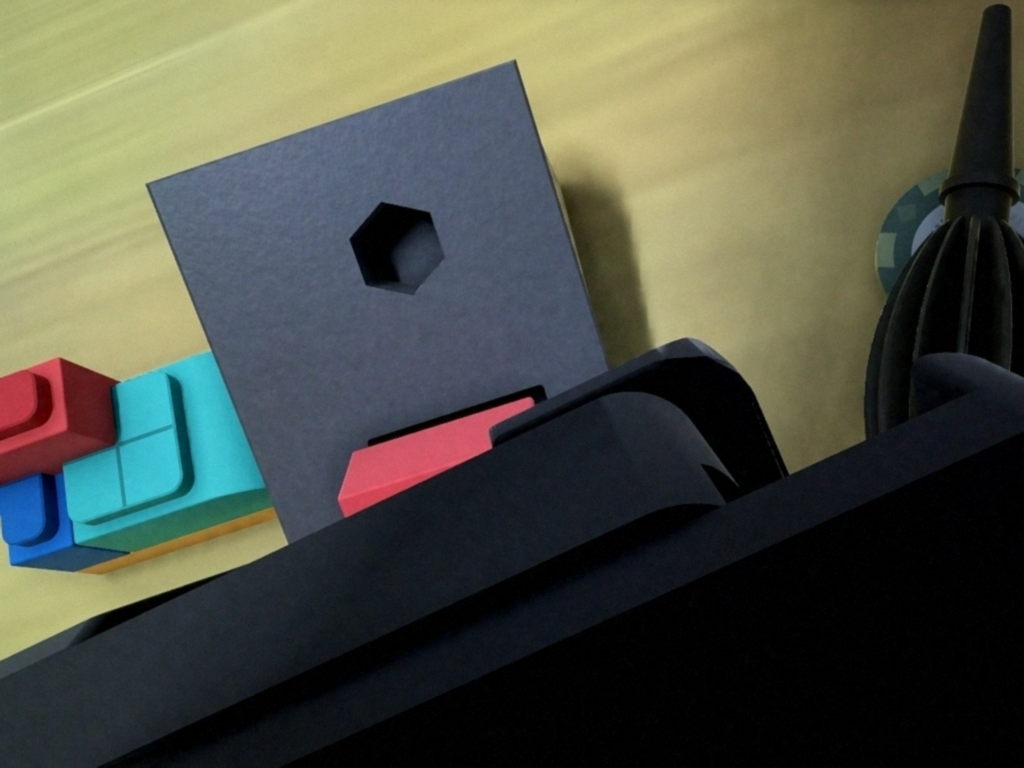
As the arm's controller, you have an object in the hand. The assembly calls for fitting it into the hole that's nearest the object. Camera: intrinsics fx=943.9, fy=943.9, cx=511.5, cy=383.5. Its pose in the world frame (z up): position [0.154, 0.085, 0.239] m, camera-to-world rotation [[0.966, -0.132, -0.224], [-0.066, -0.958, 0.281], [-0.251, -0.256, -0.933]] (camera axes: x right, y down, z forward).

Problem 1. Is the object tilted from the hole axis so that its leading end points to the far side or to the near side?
near side

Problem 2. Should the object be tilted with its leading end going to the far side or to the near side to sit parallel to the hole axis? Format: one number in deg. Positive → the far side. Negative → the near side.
4.4

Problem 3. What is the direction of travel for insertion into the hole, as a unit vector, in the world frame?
[-0.22, 0.47, -0.85]

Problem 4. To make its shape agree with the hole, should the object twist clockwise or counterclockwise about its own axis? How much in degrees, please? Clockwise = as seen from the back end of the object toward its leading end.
counterclockwise, 0.4°

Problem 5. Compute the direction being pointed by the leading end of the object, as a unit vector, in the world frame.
[-0.22, 0.54, -0.81]

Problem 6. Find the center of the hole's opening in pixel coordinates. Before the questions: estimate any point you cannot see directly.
(469, 455)

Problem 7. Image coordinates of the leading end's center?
(456, 465)

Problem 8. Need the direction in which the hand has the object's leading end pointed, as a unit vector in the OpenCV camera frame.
[-0.05, -0.28, 0.96]

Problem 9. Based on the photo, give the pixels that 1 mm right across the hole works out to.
5.7

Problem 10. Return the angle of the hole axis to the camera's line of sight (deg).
16.2°

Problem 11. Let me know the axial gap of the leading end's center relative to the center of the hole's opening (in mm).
7.6 mm

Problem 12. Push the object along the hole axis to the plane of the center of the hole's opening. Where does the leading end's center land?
(457, 453)
